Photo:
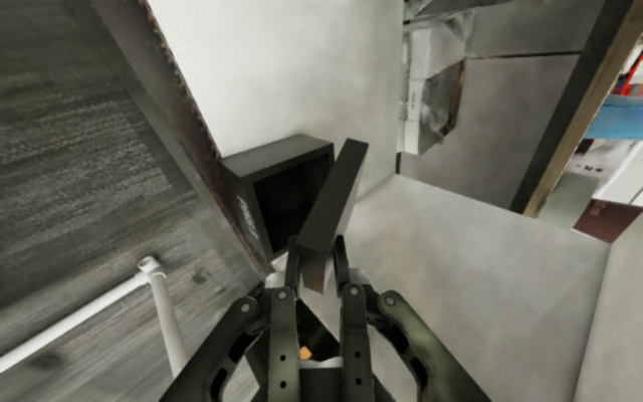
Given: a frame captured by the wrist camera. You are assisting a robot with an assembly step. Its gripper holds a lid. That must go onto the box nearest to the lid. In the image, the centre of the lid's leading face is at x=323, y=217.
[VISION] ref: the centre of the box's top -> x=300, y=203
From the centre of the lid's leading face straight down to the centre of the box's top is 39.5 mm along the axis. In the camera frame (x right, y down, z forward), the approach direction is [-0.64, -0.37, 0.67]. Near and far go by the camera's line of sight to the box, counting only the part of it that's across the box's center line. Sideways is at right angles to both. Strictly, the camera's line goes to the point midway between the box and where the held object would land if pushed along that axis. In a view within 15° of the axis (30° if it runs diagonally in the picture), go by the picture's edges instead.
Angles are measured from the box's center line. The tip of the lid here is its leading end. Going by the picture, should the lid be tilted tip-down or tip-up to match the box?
tip-up

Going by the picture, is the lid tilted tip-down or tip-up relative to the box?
tip-down

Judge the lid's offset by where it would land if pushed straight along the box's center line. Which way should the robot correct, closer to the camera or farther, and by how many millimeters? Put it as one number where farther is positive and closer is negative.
+5.1 mm

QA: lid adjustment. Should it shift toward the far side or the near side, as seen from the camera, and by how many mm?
Far side, 5.1 mm

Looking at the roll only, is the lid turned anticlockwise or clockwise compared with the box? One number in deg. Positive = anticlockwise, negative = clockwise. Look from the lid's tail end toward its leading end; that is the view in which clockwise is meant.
15

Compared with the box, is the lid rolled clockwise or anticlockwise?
Anticlockwise

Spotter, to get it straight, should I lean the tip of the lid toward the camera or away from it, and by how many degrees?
Away from the camera, 29°

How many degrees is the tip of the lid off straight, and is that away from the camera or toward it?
29°, toward the camera

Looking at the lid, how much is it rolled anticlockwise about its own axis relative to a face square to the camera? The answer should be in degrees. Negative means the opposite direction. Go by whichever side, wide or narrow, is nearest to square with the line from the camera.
-29

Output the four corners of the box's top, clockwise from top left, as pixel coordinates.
x=239, y=177, x=333, y=141, x=338, y=220, x=267, y=264

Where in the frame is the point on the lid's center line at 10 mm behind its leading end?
x=334, y=221

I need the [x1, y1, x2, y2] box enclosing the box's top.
[239, 141, 338, 264]

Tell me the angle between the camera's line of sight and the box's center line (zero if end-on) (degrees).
44

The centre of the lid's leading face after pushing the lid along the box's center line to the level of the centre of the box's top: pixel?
x=298, y=200

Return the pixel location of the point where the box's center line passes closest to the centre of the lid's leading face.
x=326, y=220
